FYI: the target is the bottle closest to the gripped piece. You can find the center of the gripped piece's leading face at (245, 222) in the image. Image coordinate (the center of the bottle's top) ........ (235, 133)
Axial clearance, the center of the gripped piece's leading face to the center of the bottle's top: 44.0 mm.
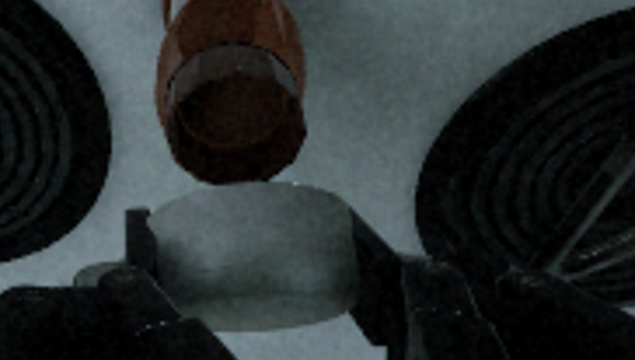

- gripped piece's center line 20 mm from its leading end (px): (254, 298)
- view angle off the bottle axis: 34 degrees
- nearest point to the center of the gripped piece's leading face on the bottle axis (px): (247, 223)
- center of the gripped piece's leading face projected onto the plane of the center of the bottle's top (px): (233, 133)
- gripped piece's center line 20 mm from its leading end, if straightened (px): (252, 280)
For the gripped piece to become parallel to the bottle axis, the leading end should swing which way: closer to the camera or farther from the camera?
farther
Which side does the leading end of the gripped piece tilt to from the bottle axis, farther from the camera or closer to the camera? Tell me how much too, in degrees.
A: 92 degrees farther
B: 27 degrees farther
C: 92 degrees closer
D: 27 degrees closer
D
